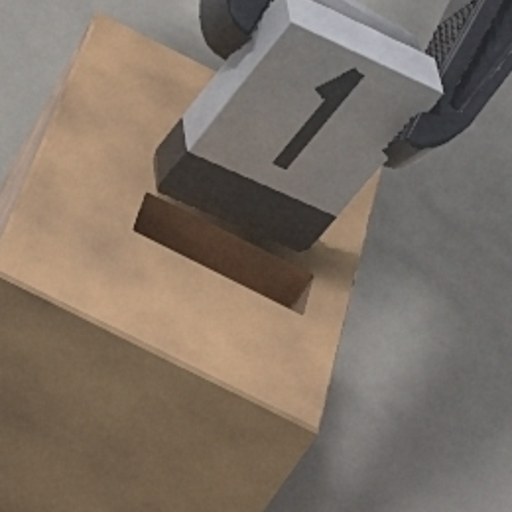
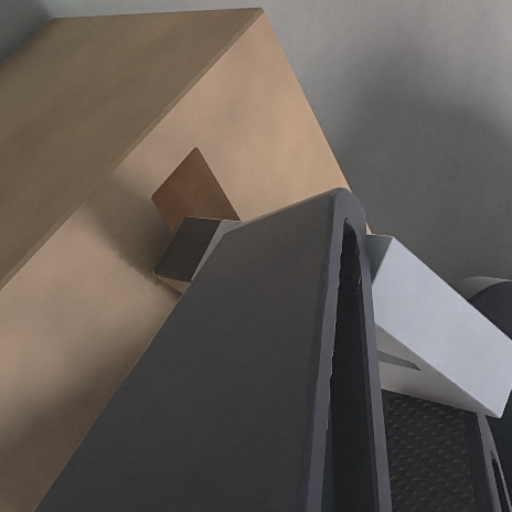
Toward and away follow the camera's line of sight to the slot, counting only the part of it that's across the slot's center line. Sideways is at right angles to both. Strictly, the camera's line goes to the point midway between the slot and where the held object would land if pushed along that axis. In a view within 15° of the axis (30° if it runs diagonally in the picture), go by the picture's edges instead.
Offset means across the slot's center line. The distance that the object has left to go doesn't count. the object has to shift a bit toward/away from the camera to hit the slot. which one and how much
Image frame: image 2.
away, 0.8 mm

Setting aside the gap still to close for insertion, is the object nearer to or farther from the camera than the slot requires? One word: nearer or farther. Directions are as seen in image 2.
nearer

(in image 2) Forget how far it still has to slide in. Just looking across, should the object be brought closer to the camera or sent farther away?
farther away

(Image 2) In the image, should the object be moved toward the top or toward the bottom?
Top

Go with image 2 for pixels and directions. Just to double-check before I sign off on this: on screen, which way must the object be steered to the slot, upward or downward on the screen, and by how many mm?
Upward, 5.1 mm

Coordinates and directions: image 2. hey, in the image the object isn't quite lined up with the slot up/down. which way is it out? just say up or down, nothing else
down

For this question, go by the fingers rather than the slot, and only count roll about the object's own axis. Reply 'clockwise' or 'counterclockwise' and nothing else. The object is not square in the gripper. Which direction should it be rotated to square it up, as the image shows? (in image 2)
clockwise

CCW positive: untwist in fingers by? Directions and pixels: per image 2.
-18°

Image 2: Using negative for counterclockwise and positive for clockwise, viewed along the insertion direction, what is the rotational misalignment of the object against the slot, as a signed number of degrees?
-17°

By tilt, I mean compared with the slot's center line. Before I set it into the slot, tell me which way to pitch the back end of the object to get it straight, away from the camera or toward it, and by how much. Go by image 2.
Away from the camera by 9°

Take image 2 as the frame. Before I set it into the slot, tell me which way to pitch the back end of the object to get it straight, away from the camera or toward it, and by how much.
Away from the camera by 9°

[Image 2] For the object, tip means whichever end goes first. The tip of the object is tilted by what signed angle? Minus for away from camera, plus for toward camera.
-9°
